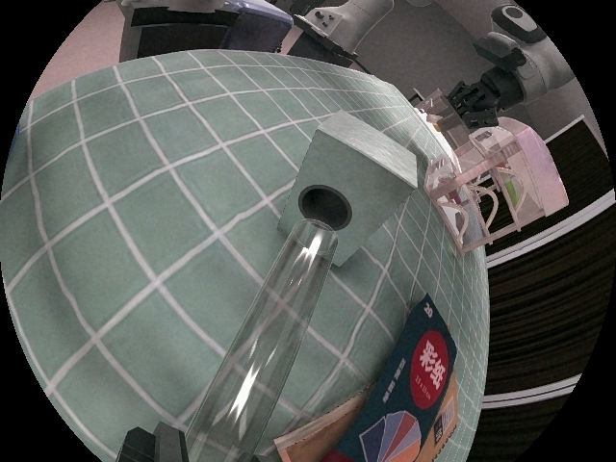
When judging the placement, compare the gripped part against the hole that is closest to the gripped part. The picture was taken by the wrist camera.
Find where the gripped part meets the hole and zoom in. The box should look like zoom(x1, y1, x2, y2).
zoom(150, 140, 450, 440)
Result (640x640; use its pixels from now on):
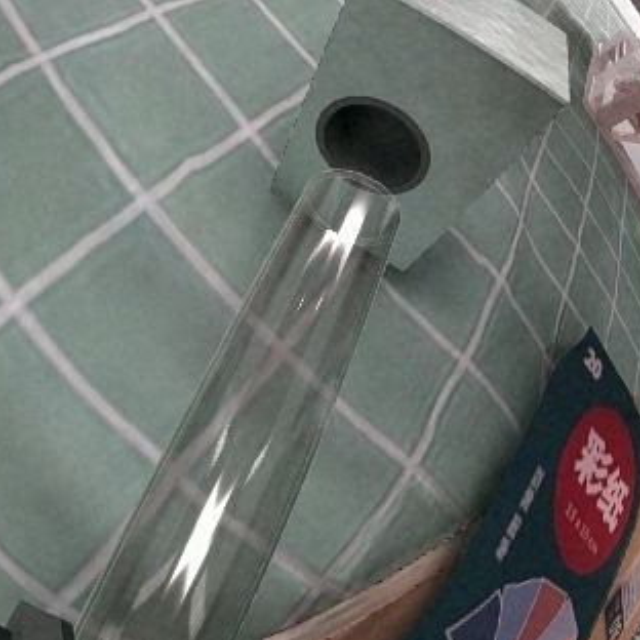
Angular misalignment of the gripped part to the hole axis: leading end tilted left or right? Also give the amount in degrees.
left, 4°
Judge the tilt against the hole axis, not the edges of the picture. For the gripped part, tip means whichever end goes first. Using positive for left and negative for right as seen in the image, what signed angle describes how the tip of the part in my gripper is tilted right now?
4°
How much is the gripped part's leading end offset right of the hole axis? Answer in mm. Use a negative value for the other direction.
2.5
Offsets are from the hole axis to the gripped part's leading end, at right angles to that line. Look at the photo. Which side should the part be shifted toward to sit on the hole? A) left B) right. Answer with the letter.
A
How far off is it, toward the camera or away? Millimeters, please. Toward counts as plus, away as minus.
+1.9 mm
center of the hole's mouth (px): [371, 148]
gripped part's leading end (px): [352, 207]
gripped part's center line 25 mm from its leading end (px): [302, 319]
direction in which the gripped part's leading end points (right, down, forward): [0.33, -0.69, 0.65]
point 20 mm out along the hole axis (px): [334, 211]
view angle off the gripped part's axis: 50°
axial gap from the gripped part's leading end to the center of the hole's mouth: 18.5 mm
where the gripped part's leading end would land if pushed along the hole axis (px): [384, 148]
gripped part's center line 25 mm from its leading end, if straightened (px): [292, 315]
